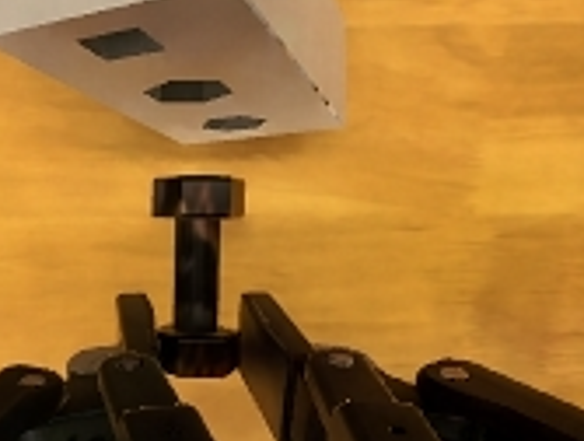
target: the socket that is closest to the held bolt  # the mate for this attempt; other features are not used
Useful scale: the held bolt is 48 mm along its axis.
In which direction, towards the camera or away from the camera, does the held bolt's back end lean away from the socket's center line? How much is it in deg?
6 deg away
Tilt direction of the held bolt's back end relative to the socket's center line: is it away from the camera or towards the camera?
away
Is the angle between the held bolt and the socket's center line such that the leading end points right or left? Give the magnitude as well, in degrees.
1 deg right
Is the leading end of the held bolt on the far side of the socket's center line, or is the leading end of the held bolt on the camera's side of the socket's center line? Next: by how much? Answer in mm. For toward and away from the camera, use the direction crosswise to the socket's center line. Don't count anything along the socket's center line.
Hard to tell from this view: somewhere between 18.0 mm to the camera's side and 4.0 mm to the camera's side. A closer look or another angle would help.
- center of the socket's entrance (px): (188, 92)
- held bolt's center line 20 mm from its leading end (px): (197, 257)
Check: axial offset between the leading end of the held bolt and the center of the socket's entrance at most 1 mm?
no
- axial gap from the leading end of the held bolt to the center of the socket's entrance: 22.9 mm
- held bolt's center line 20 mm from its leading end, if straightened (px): (199, 257)
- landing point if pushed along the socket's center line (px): (199, 83)
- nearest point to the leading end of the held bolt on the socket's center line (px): (188, 180)
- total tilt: 7 deg
